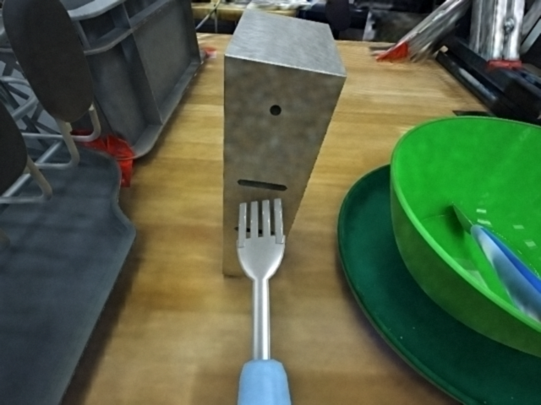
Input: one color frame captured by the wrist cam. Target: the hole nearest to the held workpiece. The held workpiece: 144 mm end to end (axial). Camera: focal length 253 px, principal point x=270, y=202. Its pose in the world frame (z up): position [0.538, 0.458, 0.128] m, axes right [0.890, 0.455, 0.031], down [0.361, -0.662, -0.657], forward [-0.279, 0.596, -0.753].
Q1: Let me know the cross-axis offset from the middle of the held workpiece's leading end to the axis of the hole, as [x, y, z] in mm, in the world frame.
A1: [0.5, 0.2, 5.4]
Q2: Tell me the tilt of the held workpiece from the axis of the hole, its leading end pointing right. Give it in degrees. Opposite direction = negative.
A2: -5
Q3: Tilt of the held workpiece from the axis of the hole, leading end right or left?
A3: Left
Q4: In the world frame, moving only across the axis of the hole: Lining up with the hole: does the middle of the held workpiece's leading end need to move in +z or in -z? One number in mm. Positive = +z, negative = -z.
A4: 5
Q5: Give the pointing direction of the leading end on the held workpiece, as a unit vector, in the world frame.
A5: [-0.48, 0.86, 0.17]
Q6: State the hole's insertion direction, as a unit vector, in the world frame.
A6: [-0.41, 0.91, 0.00]
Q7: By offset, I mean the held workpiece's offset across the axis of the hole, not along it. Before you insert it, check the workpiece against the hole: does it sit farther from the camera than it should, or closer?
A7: Farther
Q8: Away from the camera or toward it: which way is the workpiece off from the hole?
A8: away
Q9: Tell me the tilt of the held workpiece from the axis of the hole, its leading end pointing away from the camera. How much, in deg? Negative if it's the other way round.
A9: -10
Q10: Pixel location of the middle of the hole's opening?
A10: x=262, y=185
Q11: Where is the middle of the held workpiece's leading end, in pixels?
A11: x=260, y=200
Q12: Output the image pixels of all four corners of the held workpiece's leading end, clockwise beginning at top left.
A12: x=239, y=202, x=280, y=197, x=281, y=199, x=240, y=204
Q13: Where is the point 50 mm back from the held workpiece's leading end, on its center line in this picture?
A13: x=261, y=338
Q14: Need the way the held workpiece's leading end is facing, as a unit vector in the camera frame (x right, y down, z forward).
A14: [-0.03, -0.86, 0.52]
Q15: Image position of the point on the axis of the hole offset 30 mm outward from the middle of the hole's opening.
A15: x=256, y=249
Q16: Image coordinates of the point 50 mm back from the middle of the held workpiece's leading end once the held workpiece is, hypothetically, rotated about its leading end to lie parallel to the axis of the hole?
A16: x=247, y=333
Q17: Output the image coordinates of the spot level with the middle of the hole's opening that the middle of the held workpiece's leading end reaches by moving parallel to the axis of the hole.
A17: x=260, y=194
